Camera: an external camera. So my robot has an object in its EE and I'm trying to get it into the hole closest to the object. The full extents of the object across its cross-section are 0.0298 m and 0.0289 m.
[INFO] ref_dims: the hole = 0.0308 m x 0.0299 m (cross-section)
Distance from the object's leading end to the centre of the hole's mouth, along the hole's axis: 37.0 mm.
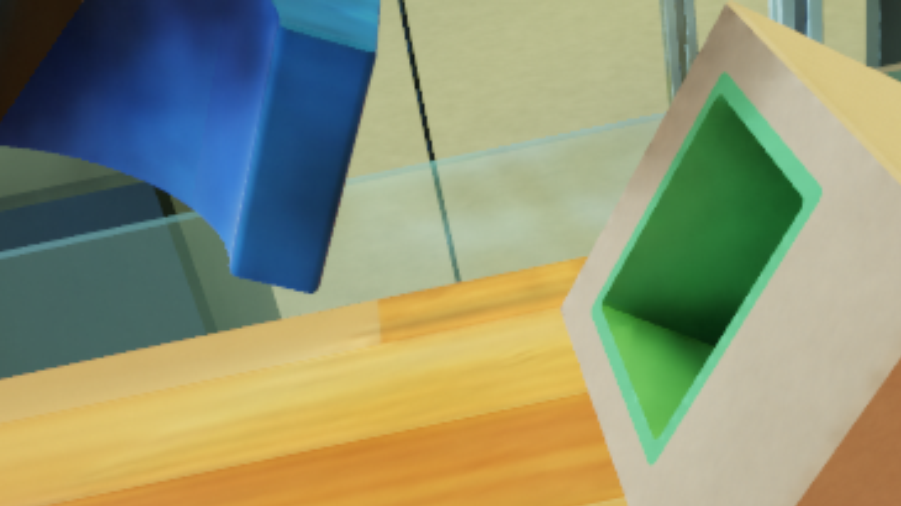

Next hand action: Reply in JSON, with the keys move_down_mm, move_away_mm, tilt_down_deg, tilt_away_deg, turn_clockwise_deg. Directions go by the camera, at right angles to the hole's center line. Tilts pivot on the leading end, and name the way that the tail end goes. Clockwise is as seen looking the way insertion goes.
{"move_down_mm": 0.1, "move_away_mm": -18.0, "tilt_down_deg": -7, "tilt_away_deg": -6, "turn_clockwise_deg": -4}
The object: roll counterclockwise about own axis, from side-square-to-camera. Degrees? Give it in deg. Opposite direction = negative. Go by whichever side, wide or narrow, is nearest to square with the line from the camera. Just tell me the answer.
-23
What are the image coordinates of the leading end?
x=352, y=125
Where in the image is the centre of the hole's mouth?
x=688, y=260
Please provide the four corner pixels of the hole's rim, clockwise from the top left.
x=719, y=91, x=806, y=201, x=655, y=443, x=600, y=305
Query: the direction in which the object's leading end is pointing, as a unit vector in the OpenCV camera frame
[0.95, 0.20, 0.22]
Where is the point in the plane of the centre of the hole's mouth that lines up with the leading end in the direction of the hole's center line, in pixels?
x=632, y=236
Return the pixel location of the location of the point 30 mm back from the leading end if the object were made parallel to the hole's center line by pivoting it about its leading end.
x=86, y=20
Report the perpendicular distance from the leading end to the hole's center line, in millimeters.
18 mm
